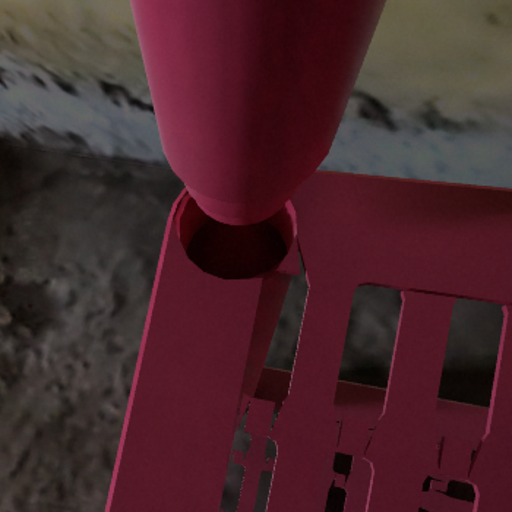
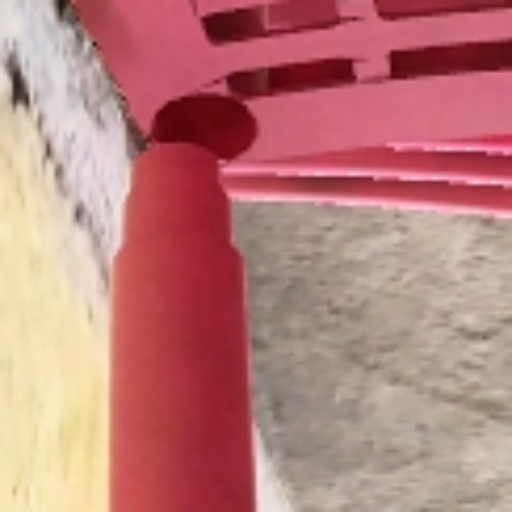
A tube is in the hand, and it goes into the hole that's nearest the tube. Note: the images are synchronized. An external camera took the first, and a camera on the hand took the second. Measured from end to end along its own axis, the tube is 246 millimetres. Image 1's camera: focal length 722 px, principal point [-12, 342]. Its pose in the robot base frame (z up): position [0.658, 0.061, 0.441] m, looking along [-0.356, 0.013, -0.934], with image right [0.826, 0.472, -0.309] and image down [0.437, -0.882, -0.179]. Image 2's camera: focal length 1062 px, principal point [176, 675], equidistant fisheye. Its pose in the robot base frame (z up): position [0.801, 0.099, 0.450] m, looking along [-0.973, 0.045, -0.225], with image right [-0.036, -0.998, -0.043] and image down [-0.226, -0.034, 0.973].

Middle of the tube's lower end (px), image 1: [242, 176]
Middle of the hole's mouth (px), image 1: [236, 226]
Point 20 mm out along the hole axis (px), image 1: [238, 186]
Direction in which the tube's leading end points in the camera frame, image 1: [0.31, 0.11, 0.94]
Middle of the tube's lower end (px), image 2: [176, 172]
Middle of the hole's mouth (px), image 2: [205, 128]
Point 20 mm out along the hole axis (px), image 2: [202, 203]
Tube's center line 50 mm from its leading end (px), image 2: [180, 386]
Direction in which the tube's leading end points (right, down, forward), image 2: [-0.01, -0.97, 0.26]
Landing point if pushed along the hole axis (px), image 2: [178, 133]
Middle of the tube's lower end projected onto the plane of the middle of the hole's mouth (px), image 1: [241, 198]

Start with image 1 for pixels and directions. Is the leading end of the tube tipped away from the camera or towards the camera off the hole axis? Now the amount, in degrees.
Away, 4 degrees

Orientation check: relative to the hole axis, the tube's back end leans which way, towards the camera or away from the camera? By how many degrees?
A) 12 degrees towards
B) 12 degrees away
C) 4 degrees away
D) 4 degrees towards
D

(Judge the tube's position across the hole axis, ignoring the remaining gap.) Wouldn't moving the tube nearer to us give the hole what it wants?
Yes

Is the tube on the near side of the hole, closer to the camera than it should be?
No

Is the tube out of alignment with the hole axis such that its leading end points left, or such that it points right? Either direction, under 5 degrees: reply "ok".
ok
